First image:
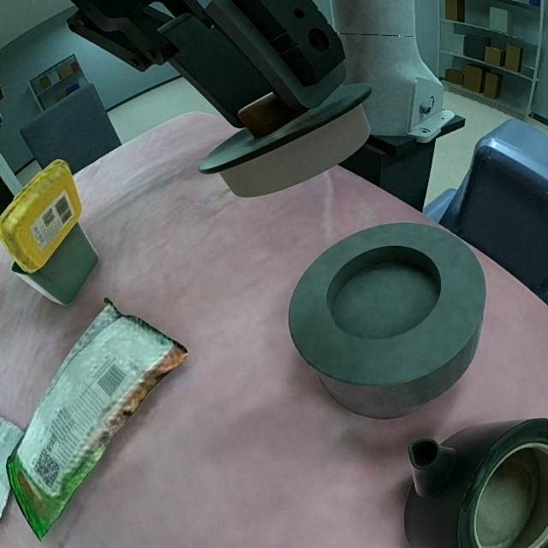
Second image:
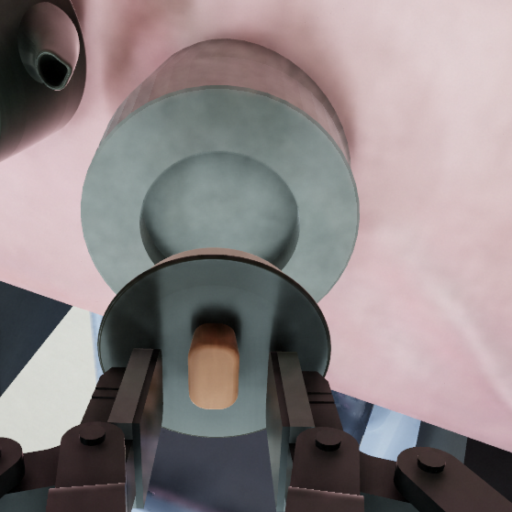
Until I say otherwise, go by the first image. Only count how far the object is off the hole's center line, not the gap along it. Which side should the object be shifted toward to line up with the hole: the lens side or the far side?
the far side

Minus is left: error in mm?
-10.3 mm

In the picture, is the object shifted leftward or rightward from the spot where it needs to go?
It's shifted leftward.

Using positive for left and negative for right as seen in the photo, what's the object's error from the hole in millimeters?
+10.3 mm
